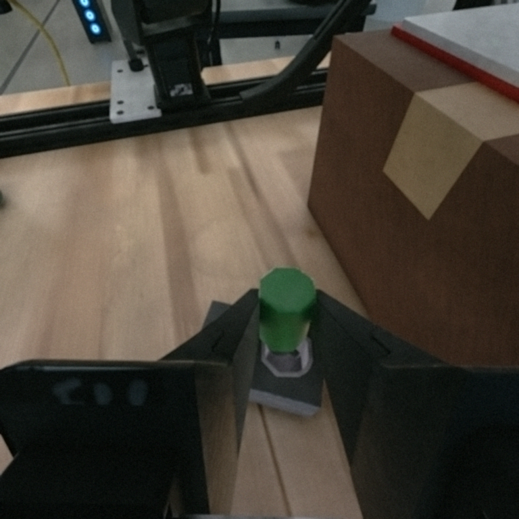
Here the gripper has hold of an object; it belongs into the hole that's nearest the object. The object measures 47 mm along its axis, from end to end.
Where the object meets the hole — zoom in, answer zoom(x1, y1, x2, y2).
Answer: zoom(220, 250, 360, 390)
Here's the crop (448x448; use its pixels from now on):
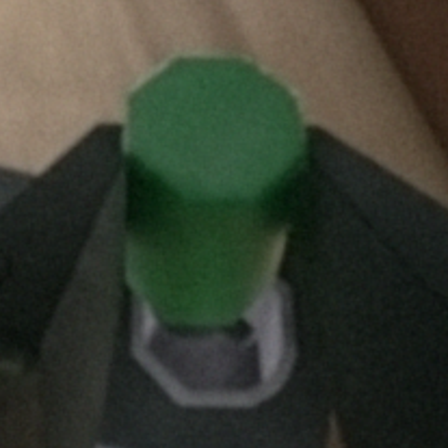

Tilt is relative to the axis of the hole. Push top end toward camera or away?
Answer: toward

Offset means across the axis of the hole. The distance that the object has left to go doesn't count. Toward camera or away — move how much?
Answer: 1.4 mm toward the camera.

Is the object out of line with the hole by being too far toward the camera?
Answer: No

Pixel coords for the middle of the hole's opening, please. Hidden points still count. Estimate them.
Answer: [212, 320]

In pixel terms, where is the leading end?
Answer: [192, 299]

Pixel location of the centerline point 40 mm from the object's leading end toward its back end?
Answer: [210, 153]

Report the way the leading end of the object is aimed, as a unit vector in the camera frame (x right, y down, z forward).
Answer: [0.00, 0.66, 0.75]

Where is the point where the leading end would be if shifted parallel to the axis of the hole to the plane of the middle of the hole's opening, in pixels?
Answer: [191, 306]

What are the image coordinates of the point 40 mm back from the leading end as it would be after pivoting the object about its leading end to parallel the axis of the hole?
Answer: [205, 185]
